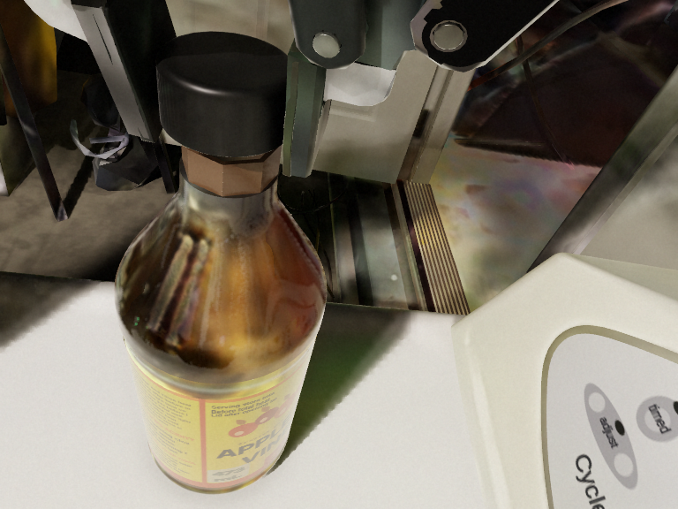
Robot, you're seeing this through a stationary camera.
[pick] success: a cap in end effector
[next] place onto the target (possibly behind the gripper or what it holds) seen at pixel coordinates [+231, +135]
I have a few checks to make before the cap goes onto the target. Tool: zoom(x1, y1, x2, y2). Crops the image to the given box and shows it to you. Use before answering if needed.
zoom(110, 30, 300, 220)
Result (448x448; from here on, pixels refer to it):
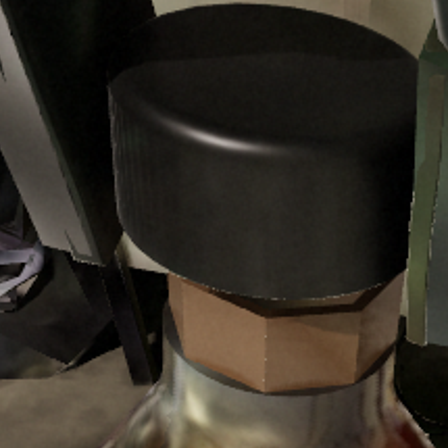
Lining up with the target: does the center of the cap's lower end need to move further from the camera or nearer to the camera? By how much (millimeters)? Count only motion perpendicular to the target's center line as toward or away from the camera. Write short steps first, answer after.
Leading end at (278,213), target at (287,247)
Gap along the axis ≈ 5.6 mm
Pushed straight on, it lands at (276,259)
Its miss has a component of 12.8 px nearer to the camera
Scale that way ≈ 5.38 px/mm
Offset = 12.8 / 5.38 = 2.4 mm
=> 2.4 mm further
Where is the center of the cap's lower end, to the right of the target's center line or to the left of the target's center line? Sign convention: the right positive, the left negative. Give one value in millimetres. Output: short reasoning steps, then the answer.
Leading end at (278,213), target at (287,247)
Gap along the axis ≈ 5.6 mm
Pushed straight on, it lands at (276,259)
Its miss has a component of 9.8 px to the left
Scale that way ≈ 9.62 px/mm
Offset = 9.8 / 9.62 = 1.0 mm
=> -1.0
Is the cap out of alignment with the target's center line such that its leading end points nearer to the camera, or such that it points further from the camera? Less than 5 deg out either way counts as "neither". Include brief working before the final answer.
Leading end at (278,213)
10 mm back along its center line: (279,121)
If it were straight, that would be at (280,122)
The difference has a component of 1.0 px further from the camera
At about 5.17 px/mm, that's 1.0 / 5.17 = 0.2 mm
Its tail end leans asin(0.2 / 10) = 1° that way, so its leading end points nearer to the camera
=> neither
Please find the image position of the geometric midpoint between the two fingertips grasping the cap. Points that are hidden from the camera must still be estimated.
(290,237)
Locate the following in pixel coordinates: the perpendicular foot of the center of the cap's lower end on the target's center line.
(288,201)
